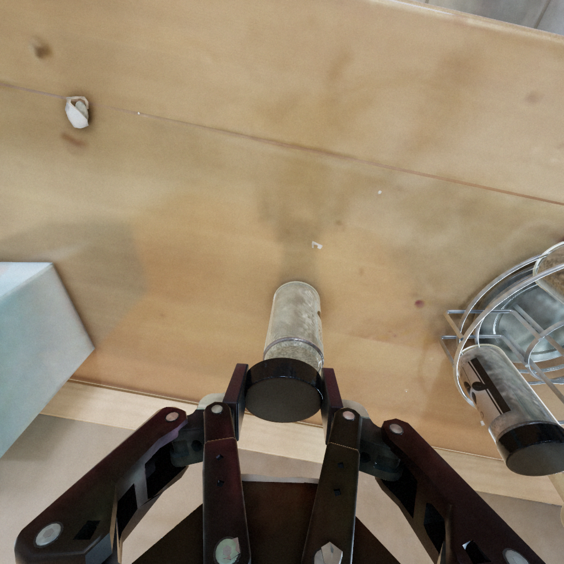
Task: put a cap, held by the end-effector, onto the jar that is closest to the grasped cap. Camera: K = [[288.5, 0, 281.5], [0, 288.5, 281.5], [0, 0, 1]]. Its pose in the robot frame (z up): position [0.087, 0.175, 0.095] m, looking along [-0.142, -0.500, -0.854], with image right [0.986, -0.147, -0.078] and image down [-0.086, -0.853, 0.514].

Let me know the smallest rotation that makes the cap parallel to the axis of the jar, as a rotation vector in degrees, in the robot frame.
[-5, -2, 0]

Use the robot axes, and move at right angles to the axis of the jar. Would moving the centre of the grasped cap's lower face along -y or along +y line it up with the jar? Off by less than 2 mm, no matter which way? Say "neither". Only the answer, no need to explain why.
-y

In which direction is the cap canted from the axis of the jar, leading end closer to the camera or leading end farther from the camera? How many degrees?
Closer, 5°

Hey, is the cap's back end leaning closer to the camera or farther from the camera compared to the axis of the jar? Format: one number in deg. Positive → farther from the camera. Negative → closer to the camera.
5

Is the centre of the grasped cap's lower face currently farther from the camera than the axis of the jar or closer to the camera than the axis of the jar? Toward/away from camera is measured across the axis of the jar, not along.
Closer

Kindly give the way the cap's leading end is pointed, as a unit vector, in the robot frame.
[-0.04, 0.09, -1.00]

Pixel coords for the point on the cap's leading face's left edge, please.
(244, 380)

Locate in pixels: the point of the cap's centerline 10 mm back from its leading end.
(282, 398)

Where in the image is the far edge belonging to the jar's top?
(290, 394)

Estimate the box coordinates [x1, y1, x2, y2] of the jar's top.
[262, 352, 322, 393]

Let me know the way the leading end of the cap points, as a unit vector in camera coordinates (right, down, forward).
[0.03, -0.59, 0.81]

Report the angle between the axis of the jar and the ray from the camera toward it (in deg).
49°

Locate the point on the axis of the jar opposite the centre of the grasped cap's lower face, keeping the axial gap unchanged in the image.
(290, 400)

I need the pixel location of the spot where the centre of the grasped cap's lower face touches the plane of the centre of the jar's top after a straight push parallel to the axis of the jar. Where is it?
(285, 356)
